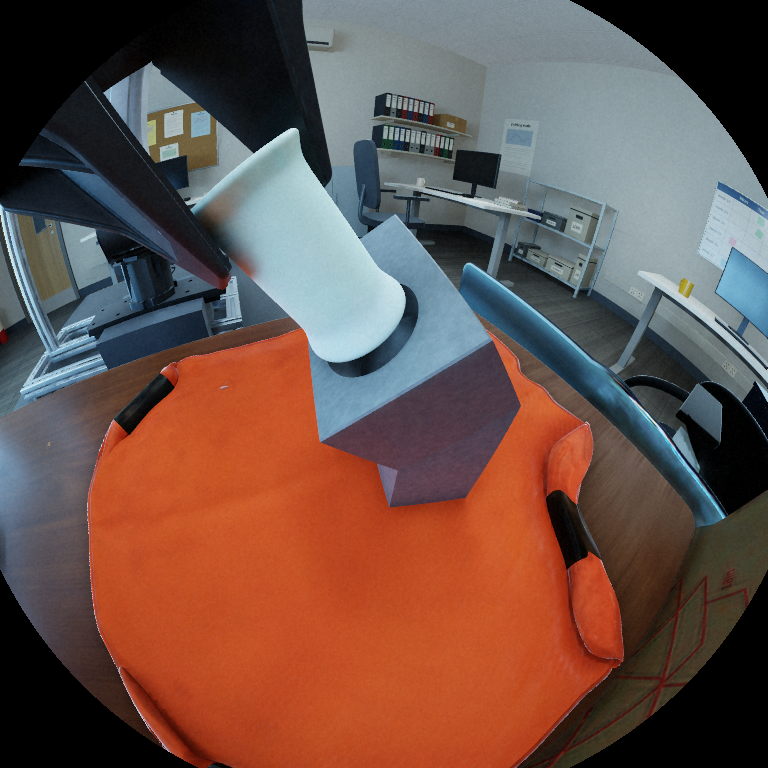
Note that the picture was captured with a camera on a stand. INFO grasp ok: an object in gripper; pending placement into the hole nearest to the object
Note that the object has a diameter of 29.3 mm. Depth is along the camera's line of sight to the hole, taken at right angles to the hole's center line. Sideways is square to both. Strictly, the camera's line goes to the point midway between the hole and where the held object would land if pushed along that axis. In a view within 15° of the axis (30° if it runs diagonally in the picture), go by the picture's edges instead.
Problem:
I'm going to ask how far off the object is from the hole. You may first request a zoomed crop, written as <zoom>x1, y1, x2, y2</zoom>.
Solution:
<zoom>180, 110, 530, 460</zoom>
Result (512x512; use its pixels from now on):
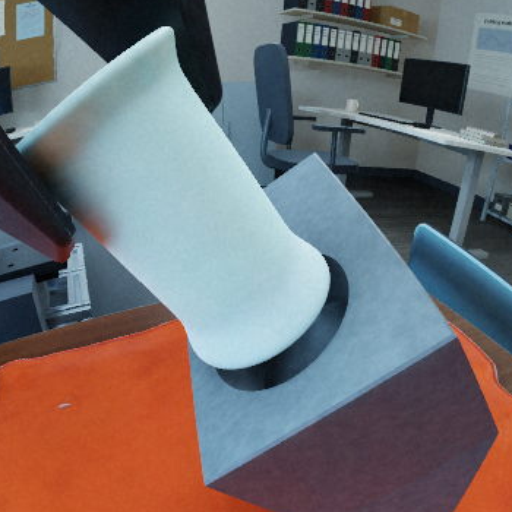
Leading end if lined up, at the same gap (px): (261, 303)
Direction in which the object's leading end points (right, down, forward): [0.44, 0.46, 0.77]
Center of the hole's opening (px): (275, 316)

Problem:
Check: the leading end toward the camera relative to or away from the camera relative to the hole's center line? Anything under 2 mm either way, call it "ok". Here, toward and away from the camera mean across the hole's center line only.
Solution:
ok
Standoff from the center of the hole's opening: 4.5 mm
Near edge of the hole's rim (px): (318, 356)
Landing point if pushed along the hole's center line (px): (272, 317)

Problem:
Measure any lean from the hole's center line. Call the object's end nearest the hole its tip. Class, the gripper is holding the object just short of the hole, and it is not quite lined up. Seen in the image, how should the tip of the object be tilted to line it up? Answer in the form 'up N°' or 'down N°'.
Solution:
up 6°

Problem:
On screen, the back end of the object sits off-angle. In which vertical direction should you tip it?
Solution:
Down
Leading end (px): (258, 304)
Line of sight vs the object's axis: 53°

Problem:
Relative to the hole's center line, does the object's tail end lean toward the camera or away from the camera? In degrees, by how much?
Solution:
Toward, 2°
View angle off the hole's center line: 52°
